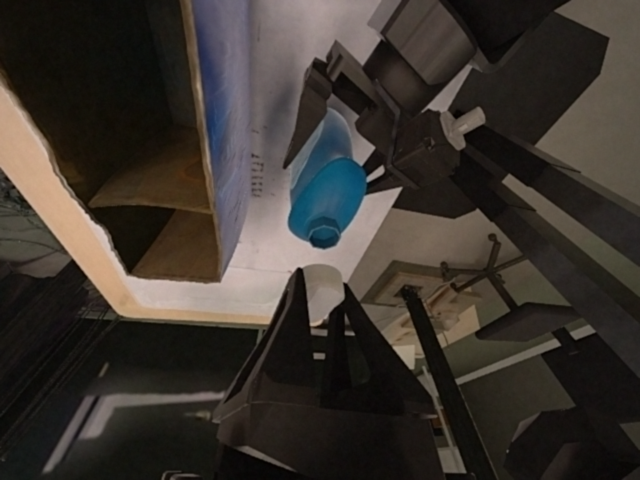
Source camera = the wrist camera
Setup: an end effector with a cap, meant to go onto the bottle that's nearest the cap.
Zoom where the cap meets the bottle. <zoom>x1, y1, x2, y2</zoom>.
<zoom>250, 180, 410, 340</zoom>
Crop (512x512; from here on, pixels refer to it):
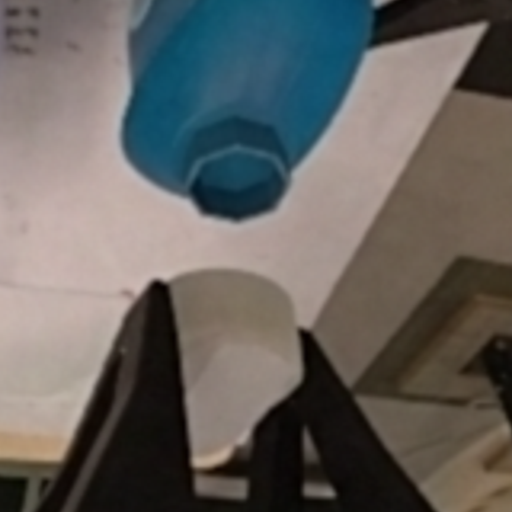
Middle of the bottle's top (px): (237, 186)
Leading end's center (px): (219, 315)
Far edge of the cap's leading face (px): (223, 357)
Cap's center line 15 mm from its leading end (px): (219, 379)
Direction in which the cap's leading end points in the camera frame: [0.00, -0.69, 0.72]
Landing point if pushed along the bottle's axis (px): (212, 196)
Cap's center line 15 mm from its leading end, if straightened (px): (223, 379)

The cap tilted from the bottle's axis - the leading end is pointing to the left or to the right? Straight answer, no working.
Right

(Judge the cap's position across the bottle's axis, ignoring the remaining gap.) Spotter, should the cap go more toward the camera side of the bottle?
Yes

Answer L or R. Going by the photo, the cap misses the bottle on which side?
L
